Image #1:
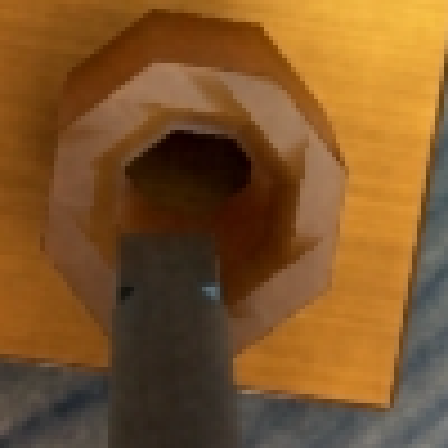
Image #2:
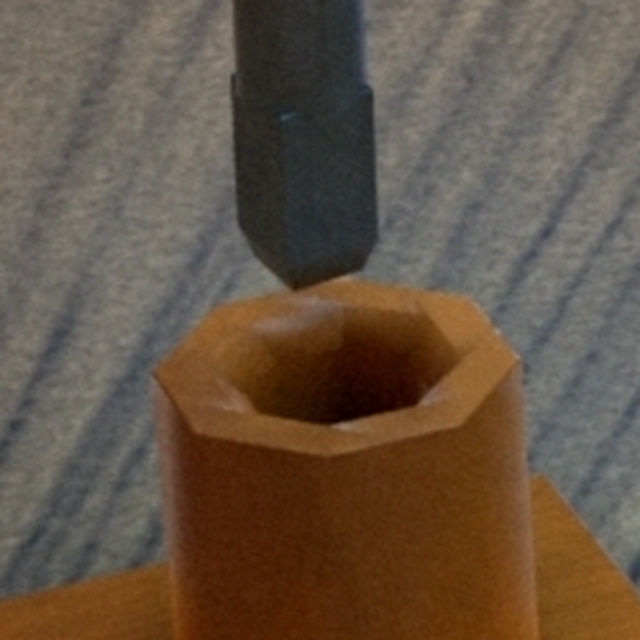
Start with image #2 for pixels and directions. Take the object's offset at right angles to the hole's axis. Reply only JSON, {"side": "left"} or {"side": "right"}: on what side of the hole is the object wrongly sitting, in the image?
{"side": "left"}

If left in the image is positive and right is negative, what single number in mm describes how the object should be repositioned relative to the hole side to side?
-1.4 mm

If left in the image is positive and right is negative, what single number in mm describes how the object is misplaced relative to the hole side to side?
+1.4 mm

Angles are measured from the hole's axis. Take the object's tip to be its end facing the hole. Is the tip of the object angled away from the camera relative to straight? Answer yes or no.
yes

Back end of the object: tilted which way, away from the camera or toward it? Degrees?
Toward the camera, 3°

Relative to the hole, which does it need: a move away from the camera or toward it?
away

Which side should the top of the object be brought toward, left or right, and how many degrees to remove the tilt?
Left, 2°

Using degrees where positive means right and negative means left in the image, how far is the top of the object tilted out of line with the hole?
2°

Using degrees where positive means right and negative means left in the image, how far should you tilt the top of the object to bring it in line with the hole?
-2°
